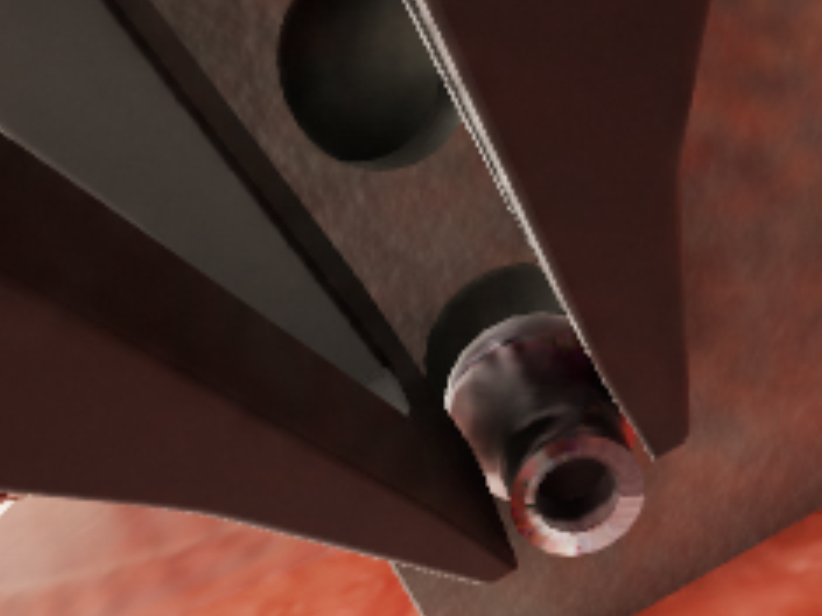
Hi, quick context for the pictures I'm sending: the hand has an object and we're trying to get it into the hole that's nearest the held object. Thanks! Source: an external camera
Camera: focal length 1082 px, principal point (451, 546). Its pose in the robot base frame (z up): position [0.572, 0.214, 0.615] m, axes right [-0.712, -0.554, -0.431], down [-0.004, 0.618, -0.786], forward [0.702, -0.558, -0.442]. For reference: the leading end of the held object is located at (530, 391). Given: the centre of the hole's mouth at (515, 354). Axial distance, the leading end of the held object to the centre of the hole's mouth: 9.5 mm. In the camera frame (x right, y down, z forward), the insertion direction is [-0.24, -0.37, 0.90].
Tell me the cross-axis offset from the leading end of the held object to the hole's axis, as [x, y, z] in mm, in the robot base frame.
[-1.1, -1.5, 0.7]
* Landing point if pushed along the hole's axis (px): (502, 368)

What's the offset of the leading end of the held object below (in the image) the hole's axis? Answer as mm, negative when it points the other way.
1.4

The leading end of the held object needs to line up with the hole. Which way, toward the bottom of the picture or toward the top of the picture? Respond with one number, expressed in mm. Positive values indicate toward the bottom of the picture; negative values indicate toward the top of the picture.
-1.4

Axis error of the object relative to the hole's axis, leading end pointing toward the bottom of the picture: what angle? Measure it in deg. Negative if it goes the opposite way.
-4

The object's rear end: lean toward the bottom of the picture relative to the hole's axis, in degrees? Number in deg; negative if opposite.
4

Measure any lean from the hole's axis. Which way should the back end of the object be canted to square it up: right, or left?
It should be canted right.

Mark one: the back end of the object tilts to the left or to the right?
left
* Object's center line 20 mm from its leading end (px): (563, 475)
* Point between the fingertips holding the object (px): (564, 463)

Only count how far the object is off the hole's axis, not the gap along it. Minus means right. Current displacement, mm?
1.4 mm

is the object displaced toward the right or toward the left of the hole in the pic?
toward the left
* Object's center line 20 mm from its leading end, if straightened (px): (608, 455)

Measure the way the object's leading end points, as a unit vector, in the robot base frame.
[0.67, -0.74, -0.01]
